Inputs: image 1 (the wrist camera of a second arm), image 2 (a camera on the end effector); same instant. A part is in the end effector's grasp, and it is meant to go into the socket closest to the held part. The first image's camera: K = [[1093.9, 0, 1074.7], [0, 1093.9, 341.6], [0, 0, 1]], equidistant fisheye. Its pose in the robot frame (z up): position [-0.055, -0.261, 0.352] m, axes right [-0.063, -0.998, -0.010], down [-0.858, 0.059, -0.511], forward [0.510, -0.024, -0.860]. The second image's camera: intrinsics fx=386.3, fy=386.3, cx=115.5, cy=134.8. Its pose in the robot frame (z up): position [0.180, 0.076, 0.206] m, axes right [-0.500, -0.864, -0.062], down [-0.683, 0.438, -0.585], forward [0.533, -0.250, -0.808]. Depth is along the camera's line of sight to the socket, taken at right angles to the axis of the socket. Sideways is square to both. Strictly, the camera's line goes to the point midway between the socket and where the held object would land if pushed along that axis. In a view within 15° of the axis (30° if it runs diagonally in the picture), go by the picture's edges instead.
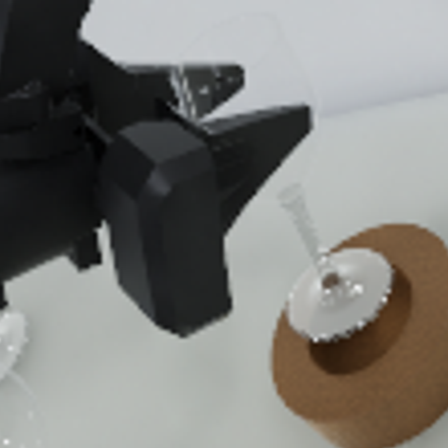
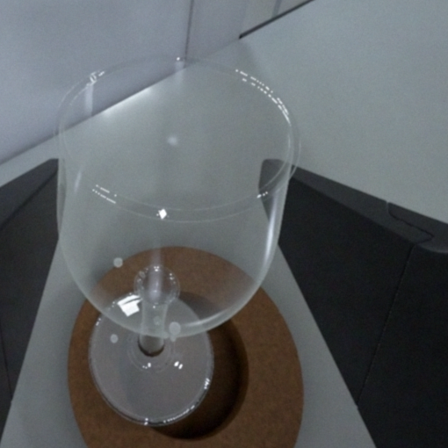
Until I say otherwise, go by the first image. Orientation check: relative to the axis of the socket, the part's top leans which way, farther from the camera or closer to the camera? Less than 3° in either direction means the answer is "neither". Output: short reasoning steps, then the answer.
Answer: If it were straight, the part would be seen about 50° from end-on
It's seen about 50° from end-on
Its top leans 50 - 50 = 0°
Answer: neither
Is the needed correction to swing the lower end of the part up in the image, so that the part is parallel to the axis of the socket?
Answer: Yes
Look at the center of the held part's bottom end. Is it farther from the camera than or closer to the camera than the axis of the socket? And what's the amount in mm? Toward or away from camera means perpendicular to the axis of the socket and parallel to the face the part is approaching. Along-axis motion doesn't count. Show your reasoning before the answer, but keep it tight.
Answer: Lower end at (340, 295), socket at (358, 317)
Gap along the axis ≈ 5.1 mm
Pushed straight in, it lands at (345, 301)
Its miss has a component of 20.4 px farther from the camera
Scale that way ≈ 1.39 px/mm
Offset = 20.4 / 1.39 = 14.7 mm
Answer: 14.7 mm farther
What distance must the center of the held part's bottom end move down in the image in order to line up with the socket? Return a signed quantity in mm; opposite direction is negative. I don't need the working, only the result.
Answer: +0.6
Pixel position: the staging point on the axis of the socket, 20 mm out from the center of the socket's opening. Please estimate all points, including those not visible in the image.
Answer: (336, 293)
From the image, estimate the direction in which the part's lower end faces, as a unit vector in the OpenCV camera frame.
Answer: [-0.10, 0.63, 0.77]
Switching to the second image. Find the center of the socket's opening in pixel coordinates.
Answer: (181, 358)
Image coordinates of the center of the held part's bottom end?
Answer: (150, 351)
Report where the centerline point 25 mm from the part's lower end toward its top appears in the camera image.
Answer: (152, 330)
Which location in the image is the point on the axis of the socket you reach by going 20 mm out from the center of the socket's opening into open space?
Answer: (185, 353)
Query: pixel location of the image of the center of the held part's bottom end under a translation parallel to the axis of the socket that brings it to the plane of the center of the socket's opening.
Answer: (150, 352)
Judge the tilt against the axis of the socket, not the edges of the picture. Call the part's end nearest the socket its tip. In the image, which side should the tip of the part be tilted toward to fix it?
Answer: Right
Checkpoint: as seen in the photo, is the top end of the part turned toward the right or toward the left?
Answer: right
